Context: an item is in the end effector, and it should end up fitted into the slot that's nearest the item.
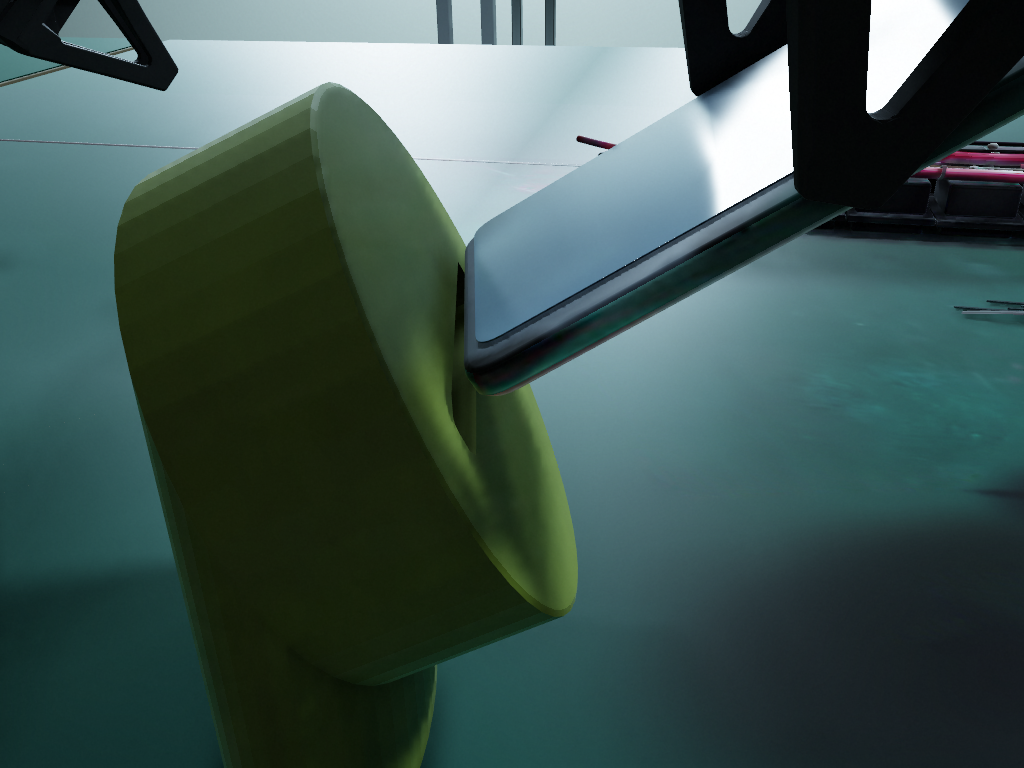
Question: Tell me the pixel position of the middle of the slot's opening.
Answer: (465, 345)
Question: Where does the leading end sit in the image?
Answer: (469, 312)
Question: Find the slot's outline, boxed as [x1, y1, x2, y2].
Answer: [451, 268, 476, 451]
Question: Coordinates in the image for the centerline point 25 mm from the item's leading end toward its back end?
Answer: (568, 256)
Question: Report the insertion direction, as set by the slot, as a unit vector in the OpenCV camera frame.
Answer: [-0.90, 0.39, 0.18]
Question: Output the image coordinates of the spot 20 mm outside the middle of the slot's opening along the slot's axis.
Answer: (547, 308)
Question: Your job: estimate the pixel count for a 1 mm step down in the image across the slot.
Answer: 4.5
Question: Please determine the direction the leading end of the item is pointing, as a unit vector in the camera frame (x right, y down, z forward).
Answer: [-0.86, 0.47, 0.21]
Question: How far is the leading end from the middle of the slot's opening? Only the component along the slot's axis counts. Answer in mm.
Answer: 4.3 mm
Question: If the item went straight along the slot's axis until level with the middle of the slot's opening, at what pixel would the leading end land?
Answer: (452, 320)
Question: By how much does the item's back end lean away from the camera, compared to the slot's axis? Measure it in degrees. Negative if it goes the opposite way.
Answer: -2
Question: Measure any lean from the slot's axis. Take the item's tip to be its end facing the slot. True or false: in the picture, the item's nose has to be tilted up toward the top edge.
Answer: True
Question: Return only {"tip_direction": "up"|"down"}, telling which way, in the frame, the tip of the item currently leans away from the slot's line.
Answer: {"tip_direction": "down"}
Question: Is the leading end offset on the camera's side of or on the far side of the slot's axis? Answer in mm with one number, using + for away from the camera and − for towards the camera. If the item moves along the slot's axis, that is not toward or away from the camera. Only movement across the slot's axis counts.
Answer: -2.3
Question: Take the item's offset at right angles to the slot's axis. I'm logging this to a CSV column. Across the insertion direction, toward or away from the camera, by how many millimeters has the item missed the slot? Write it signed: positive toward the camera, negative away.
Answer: 2.3
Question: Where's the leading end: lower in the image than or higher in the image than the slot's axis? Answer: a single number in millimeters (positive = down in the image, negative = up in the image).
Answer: -6.2
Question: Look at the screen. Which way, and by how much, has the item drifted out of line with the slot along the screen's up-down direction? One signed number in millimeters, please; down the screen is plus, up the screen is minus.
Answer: -6.2 mm
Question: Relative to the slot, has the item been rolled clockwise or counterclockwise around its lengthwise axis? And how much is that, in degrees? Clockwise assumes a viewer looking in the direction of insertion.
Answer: 0°
